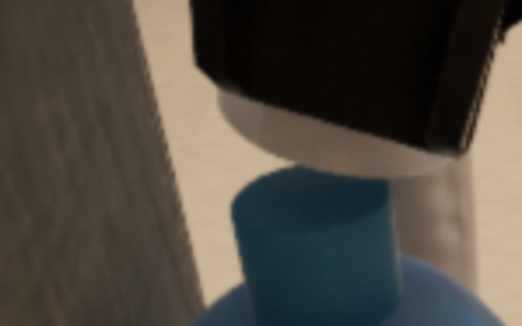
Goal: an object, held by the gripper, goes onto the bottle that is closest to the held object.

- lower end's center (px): (344, 118)
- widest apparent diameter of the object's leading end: 250 px
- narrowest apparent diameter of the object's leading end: 106 px
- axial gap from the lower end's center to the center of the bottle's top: 3.7 mm
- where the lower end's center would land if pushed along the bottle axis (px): (348, 150)

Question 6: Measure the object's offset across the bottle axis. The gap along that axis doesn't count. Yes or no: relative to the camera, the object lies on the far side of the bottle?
Yes

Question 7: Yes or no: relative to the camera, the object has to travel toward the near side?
Yes

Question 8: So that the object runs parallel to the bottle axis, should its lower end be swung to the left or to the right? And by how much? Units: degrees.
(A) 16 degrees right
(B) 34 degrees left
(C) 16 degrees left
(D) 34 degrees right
A

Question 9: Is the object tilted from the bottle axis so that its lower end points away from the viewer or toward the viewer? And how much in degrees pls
away, 5 degrees
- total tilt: 17 degrees
